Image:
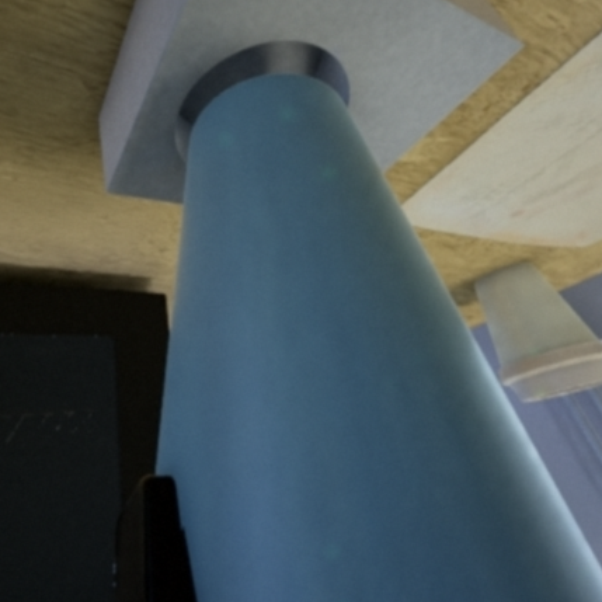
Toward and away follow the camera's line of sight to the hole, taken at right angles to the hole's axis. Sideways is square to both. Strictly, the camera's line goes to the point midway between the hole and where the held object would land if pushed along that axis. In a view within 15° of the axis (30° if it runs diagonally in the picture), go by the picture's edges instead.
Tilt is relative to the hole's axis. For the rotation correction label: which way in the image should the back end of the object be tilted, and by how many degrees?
Right, 6.1°
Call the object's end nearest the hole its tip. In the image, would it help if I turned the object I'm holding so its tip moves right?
No
